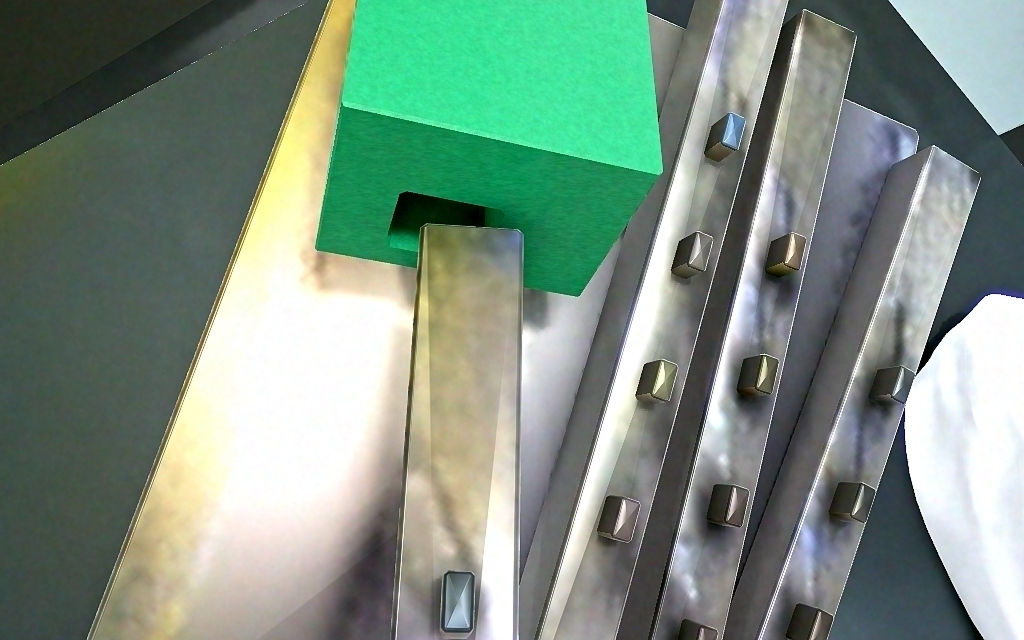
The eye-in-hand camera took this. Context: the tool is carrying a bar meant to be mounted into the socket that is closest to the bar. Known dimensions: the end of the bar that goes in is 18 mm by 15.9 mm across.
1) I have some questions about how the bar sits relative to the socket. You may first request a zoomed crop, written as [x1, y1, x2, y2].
[190, 20, 810, 640]
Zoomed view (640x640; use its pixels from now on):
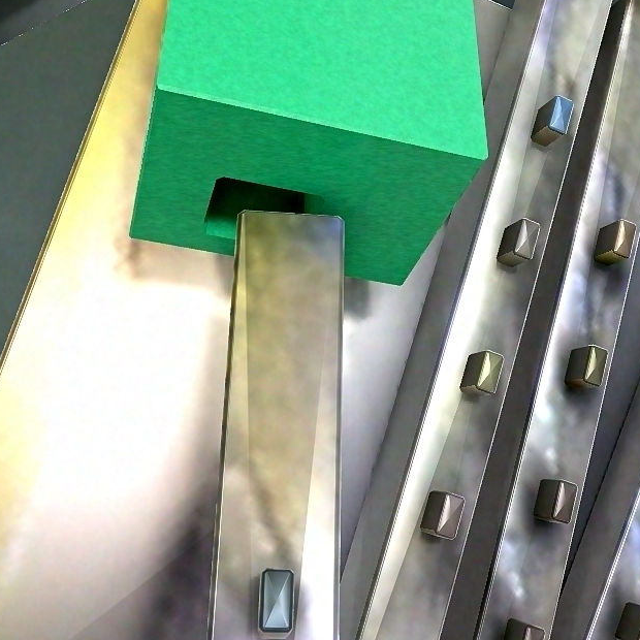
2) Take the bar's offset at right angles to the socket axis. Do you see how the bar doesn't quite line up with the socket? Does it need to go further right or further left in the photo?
It needs to go further left.
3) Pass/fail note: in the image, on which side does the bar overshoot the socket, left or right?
Right
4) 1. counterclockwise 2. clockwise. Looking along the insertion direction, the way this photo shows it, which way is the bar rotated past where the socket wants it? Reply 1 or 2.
1
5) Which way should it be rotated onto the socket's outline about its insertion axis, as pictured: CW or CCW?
CW
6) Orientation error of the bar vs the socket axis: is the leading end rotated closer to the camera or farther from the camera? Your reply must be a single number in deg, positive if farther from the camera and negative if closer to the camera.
-6
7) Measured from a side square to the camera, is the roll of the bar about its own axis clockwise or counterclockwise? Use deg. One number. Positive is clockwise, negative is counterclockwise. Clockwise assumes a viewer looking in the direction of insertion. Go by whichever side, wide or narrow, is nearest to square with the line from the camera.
2
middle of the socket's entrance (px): x=261, y=215
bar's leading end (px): x=289, y=233
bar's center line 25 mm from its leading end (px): x=283, y=366
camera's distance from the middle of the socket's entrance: 16.3 cm
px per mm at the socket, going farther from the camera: 3.4
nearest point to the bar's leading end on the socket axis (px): x=260, y=232
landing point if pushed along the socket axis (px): x=290, y=216
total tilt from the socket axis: 6°
